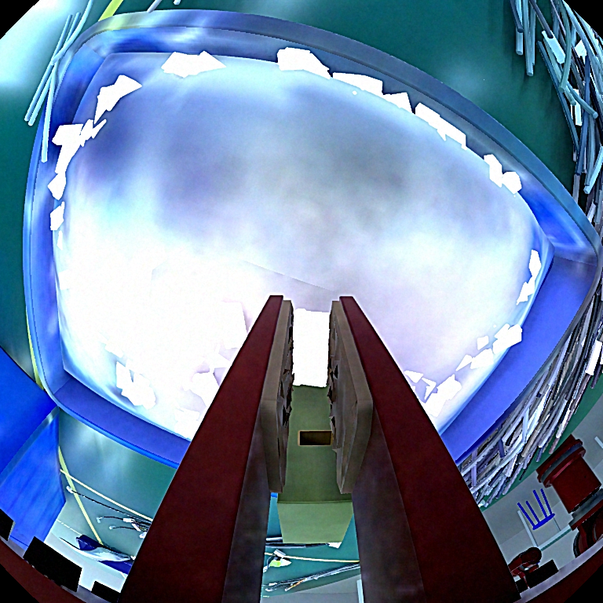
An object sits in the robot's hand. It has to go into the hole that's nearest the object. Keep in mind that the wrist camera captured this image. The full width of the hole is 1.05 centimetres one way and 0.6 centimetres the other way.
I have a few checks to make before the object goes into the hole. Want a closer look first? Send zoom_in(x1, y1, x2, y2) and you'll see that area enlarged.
zoom_in(200, 230, 420, 450)
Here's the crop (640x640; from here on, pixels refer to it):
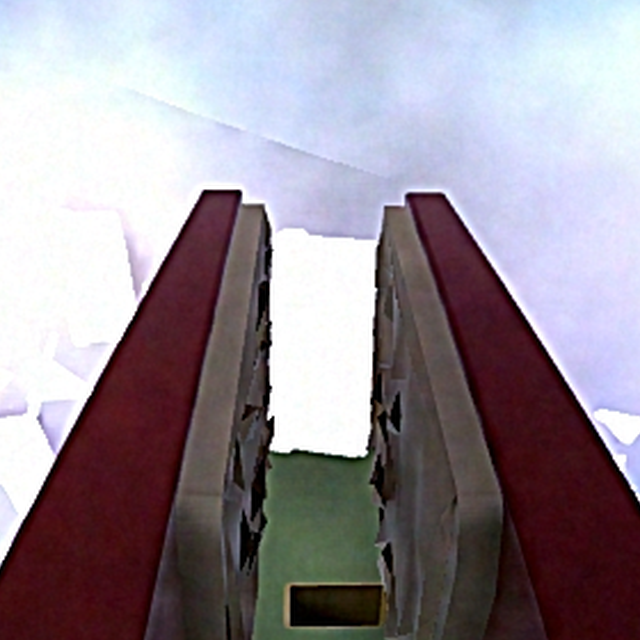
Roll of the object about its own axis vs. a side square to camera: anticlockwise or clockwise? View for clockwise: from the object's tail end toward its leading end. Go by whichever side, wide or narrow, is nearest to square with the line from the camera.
clockwise
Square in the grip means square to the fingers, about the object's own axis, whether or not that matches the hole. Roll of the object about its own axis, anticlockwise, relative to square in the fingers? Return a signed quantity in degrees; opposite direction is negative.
-16
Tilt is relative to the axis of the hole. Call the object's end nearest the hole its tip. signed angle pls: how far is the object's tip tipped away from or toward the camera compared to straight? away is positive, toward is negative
-12°
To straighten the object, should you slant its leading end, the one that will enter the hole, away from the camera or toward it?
away
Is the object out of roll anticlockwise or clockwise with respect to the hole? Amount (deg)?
17 degrees clockwise
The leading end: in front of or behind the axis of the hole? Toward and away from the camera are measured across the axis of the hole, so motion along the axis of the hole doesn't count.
behind
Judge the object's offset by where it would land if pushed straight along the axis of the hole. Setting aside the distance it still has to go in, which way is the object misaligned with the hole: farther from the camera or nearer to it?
Farther
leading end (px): (321,446)
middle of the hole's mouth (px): (337,605)
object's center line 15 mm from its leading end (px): (325,297)
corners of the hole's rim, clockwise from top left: (289,585), (384,584), (388,625), (288,626)
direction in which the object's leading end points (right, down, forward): [-0.01, 0.98, 0.18]
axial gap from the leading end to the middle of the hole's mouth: 20 mm
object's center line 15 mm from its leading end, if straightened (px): (324,310)
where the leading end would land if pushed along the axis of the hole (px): (316,583)
